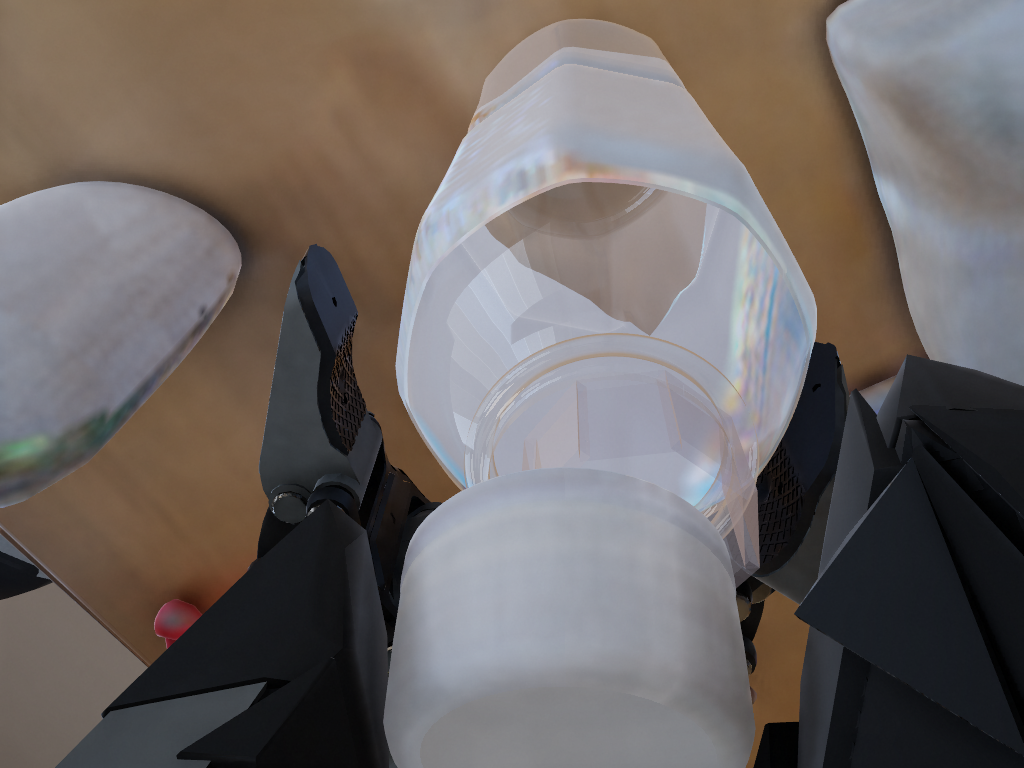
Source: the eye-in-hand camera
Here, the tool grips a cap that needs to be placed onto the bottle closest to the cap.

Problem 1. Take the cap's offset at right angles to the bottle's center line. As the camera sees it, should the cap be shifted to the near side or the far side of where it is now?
the far side
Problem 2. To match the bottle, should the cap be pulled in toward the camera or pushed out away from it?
Pushed out
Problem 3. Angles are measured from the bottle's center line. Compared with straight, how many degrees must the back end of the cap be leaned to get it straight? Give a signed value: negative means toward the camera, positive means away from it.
-12°
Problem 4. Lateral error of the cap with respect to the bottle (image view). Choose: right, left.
Left
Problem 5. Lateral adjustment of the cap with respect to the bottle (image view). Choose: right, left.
Right
